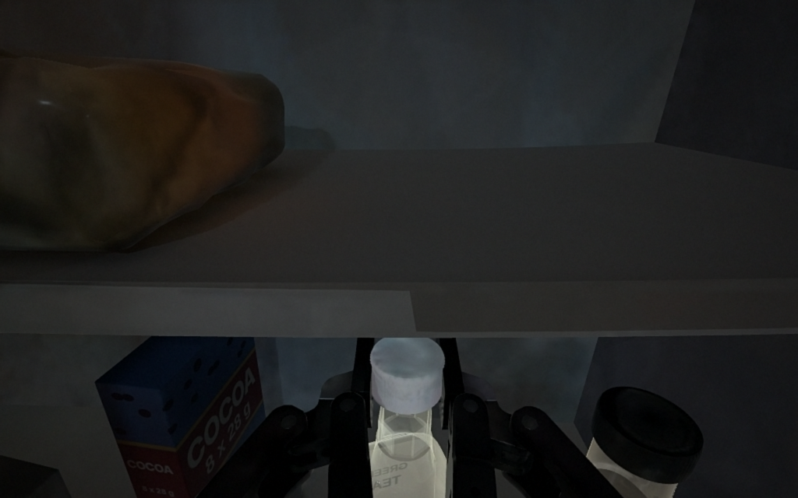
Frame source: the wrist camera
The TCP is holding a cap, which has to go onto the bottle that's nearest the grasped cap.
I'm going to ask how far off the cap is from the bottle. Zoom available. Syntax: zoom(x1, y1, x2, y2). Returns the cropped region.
zoom(340, 320, 500, 480)
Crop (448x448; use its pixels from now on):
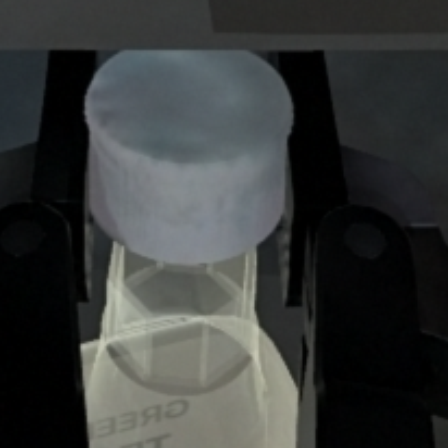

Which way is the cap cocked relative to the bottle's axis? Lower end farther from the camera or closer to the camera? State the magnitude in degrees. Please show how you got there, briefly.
Lower end at (185, 186)
10 mm back along its center line: (187, 132)
If it were straight, that would be at (188, 133)
The difference has a component of 1.0 px farther from the camera
At about 4.61 px/mm, that's 1.0 / 4.61 = 0.2 mm
Its top leans asin(0.2 / 10) = 1° that way, so its lower end points closer to the camera
Final answer: 1° closer

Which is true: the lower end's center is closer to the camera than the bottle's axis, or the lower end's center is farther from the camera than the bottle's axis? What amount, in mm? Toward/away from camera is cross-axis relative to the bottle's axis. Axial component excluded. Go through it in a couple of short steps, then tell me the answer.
Lower end at (185, 186), bottle at (183, 261)
Gap along the axis ≈ 19.5 mm
Pushed straight on, it lands at (180, 282)
Its miss has a component of 21.2 px closer to the camera
Scale that way ≈ 5.02 px/mm
Offset = 21.2 / 5.02 = 4.2 mm
Final answer: 4.2 mm closer
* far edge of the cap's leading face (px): (189, 120)
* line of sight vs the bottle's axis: 44°
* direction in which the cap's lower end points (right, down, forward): [-0.02, 0.93, 0.36]
